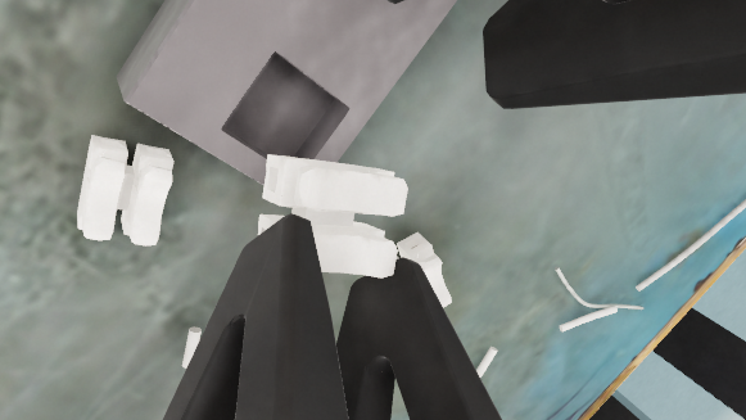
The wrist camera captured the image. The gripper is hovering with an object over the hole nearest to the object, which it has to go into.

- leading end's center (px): [313, 210]
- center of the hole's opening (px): [287, 118]
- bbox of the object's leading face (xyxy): [252, 153, 369, 262]
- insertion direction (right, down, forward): [-0.34, -0.44, 0.83]
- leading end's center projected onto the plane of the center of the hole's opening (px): [267, 155]
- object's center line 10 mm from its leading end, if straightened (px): [336, 237]
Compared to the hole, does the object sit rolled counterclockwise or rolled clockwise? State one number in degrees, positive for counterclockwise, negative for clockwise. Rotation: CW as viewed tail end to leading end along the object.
+24
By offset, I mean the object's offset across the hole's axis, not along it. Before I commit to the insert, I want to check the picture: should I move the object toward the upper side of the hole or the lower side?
Move it toward the upper side in the picture.
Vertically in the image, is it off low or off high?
Low
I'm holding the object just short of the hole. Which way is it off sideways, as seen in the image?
Left.
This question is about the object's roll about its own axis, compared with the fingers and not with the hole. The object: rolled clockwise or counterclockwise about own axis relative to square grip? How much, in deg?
counterclockwise, 15 deg
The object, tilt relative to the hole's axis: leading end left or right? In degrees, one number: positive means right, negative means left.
-5
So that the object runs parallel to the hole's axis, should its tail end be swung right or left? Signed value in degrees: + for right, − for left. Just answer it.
-5
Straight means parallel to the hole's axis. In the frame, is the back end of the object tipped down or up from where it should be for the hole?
up
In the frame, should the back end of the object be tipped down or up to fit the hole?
down
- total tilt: 16 deg
